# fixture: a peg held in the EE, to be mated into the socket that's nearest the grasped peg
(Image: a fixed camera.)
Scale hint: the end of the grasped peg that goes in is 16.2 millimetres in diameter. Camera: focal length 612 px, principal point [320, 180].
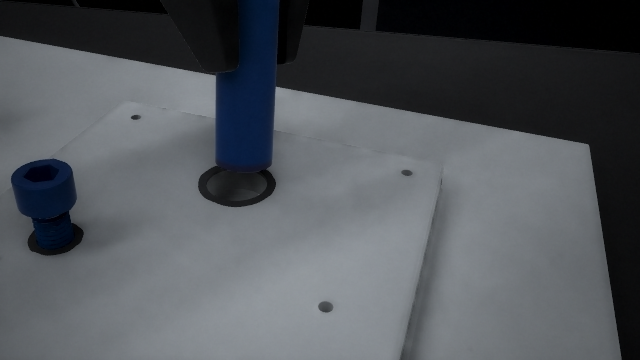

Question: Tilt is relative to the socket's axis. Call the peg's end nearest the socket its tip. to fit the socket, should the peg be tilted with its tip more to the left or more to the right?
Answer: right
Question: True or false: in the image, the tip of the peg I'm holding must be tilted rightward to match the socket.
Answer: True
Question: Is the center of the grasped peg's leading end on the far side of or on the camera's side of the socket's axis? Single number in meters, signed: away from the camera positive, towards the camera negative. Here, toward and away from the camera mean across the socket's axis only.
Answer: 0.004
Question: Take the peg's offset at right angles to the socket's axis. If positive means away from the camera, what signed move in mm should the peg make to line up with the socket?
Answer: -4 mm
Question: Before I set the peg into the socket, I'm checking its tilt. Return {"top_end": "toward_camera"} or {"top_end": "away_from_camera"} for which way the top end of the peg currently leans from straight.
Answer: {"top_end": "away_from_camera"}
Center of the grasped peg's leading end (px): [243, 163]
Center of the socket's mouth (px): [236, 183]
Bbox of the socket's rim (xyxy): [206, 166, 267, 201]
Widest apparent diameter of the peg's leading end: 57 px
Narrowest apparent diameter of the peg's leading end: 20 px
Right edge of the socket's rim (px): [267, 182]
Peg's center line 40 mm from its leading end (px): [248, 19]
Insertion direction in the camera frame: [-0.06, 0.83, 0.56]
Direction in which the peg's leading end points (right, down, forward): [-0.07, 0.92, 0.38]
